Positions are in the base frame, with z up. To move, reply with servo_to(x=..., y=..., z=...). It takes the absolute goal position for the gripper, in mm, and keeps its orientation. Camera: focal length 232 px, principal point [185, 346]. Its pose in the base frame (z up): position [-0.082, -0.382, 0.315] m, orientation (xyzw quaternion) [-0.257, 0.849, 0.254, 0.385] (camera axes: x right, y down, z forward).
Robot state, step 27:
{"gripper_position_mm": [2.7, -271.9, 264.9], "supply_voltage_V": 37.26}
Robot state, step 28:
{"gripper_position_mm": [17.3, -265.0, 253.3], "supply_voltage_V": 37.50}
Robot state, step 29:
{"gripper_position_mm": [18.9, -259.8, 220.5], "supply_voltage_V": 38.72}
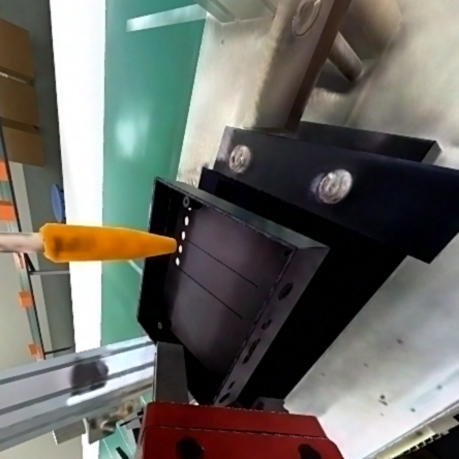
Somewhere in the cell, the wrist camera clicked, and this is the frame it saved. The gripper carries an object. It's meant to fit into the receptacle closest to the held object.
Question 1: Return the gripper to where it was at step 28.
servo_to(x=17.3, y=-265.0, z=253.3)
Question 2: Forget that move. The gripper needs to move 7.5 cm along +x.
servo_to(x=93.9, y=-259.8, z=220.5)
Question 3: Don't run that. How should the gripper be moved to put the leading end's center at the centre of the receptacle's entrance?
servo_to(x=14.3, y=-264.7, z=194.7)
